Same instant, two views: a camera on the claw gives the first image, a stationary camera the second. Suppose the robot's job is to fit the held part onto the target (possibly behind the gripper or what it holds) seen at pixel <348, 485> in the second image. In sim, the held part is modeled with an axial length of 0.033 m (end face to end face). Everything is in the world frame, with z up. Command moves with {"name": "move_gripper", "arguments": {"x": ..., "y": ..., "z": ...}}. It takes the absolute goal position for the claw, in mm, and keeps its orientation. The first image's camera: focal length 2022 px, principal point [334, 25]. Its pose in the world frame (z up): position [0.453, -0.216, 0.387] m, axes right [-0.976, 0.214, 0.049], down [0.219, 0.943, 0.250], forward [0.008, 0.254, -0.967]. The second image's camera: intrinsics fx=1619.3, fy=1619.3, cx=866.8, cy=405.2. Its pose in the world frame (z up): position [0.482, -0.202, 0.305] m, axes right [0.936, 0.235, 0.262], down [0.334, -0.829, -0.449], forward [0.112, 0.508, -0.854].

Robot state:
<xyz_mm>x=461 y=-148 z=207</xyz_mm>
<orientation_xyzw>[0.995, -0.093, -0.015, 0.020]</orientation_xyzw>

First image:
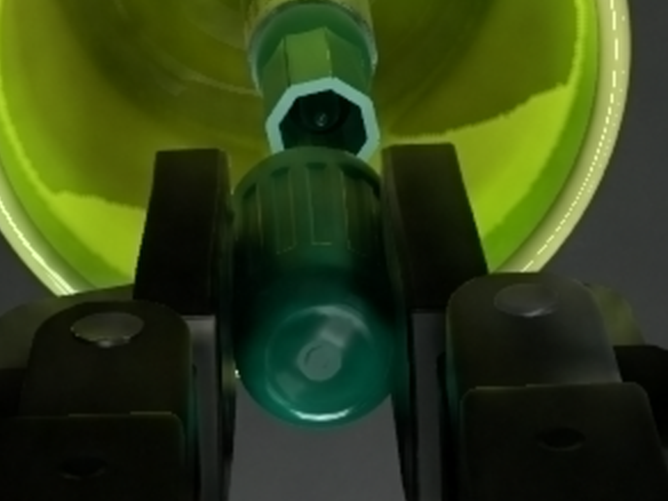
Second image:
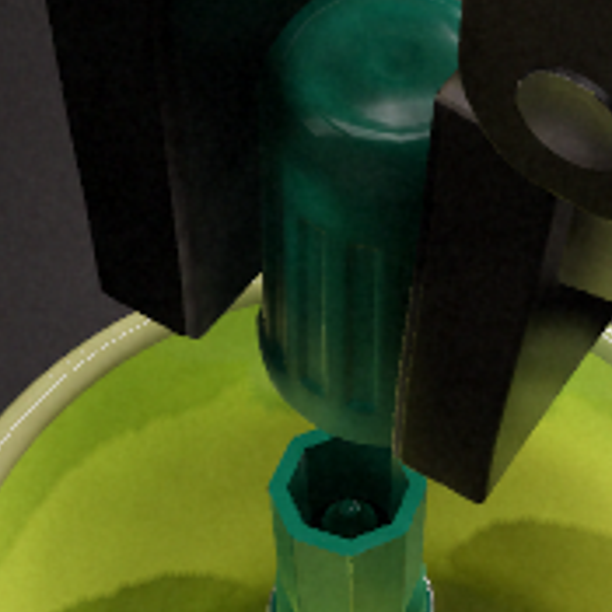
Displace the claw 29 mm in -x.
{"name": "move_gripper", "arguments": {"x": 432, "y": -148, "z": 207}}
